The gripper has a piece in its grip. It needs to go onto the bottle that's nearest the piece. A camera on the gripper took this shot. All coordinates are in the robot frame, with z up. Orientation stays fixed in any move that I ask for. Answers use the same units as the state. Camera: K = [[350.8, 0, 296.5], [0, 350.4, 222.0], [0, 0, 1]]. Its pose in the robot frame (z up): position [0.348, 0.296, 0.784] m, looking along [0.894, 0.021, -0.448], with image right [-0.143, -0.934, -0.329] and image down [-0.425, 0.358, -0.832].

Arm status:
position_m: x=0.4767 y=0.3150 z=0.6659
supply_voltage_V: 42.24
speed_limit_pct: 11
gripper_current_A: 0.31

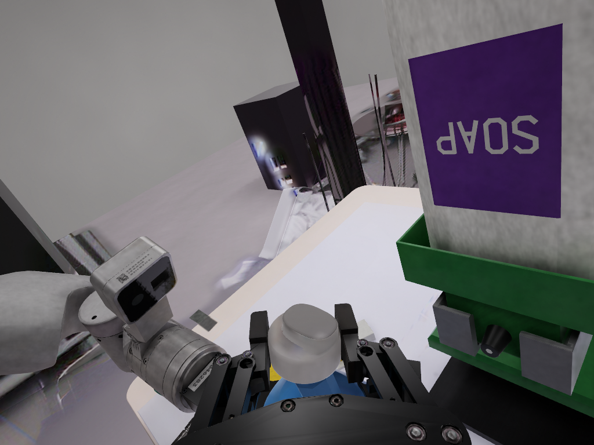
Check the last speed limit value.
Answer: 11%

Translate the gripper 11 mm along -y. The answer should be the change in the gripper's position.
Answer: x=0.0000 y=-0.0110 z=0.0000

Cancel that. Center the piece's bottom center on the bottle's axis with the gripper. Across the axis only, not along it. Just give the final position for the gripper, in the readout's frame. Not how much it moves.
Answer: x=0.4704 y=0.3154 z=0.6659
